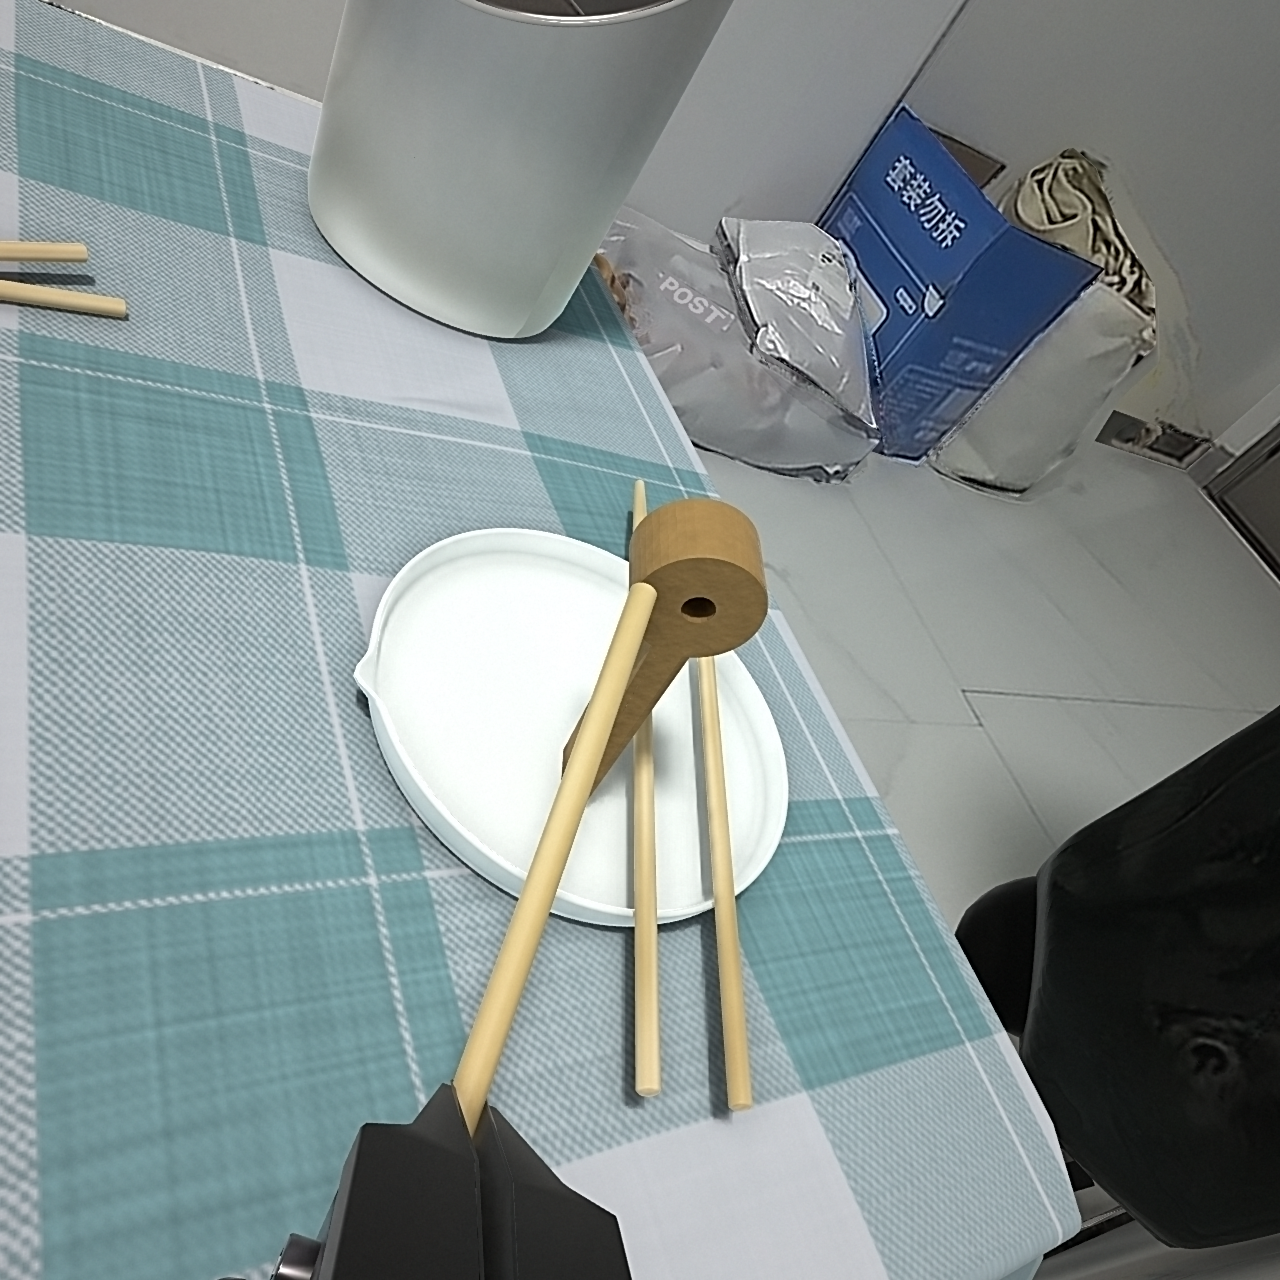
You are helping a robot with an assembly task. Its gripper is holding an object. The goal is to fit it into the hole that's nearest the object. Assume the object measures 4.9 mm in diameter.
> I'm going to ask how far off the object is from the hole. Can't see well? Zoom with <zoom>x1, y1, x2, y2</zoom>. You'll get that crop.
<zoom>450, 430, 740, 720</zoom>
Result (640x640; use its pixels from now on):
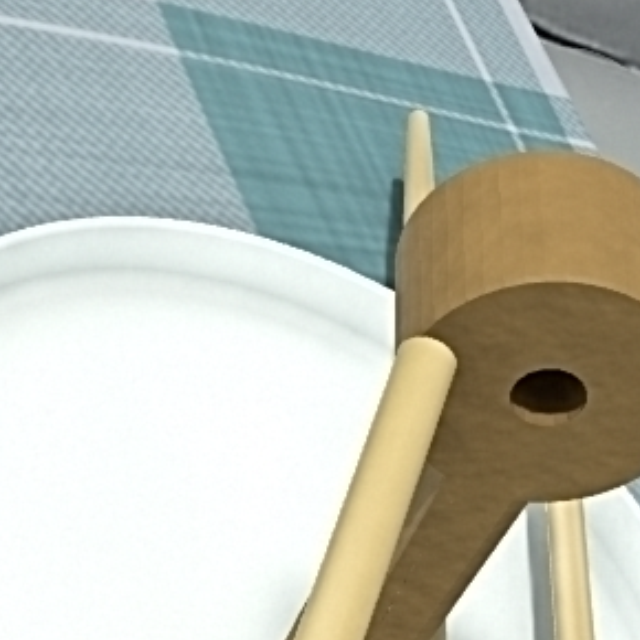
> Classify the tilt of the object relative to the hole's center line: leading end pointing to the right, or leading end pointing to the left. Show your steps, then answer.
Leading end at (429, 352)
20 mm back along its center line: (358, 554)
If it were straight, that would be at (431, 529)
The difference has a component of 75.7 px to the left
At about 13.09 px/mm, that's 75.7 / 13.09 = 5.8 mm
Its tail end leans asin(5.8 / 20) = 17° that way, so its leading end points to the right
=> Right
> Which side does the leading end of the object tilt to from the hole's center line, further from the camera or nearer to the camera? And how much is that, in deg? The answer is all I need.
11 deg nearer
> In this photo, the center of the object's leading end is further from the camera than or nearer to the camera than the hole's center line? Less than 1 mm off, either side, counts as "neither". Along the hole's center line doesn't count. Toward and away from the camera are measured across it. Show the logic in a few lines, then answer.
Leading end at (429, 352), hole at (548, 397)
Gap along the axis ≈ 9.0 mm
Pushed straight in, it lands at (428, 280)
Its miss has a component of 121.8 px nearer to the camera
Scale that way ≈ 8.56 px/mm
Offset = 121.8 / 8.56 = 14.2 mm
=> Nearer
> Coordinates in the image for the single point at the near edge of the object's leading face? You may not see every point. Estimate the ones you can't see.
(426, 333)
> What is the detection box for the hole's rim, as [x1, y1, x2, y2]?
[509, 368, 587, 425]
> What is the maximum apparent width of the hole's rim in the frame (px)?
79
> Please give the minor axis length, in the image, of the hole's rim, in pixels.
57
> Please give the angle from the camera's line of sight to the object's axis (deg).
56
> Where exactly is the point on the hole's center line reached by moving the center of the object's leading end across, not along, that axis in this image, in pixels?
(553, 469)
